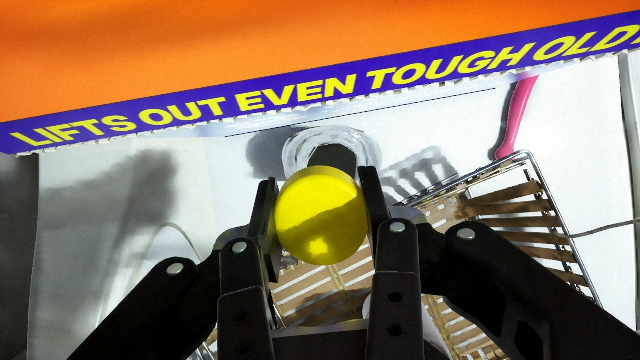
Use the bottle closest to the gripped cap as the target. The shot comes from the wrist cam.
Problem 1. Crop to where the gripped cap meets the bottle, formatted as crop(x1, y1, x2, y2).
crop(220, 100, 440, 320)
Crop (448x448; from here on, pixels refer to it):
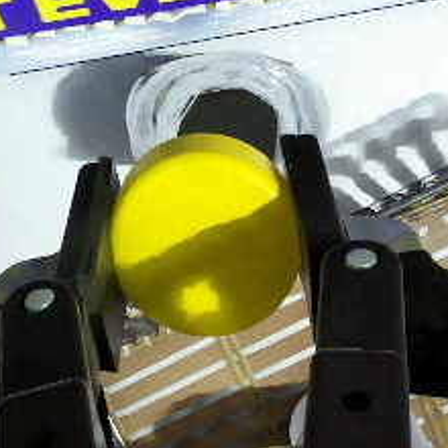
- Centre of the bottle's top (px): [229, 144]
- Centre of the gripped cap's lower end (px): [206, 221]
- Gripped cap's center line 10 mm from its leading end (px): [205, 237]
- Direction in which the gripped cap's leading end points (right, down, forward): [0.03, -0.23, 0.97]
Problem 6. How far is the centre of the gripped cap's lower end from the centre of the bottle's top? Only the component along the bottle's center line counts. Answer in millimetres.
Can't tell exactly from nearly end-on: roughly 26 to 46 mm. A side view would settle it.
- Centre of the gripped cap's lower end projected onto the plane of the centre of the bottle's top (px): [211, 199]
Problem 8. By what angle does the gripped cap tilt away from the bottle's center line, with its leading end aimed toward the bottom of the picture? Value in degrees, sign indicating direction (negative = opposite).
-7.3
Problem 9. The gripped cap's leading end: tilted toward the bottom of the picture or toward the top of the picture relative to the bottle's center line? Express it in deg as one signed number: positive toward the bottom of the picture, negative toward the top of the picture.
-7.3
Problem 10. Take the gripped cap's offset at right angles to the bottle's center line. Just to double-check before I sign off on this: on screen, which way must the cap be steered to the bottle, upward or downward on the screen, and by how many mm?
Upward, 13 mm
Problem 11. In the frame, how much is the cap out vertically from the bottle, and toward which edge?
13 mm, toward the bottom edge
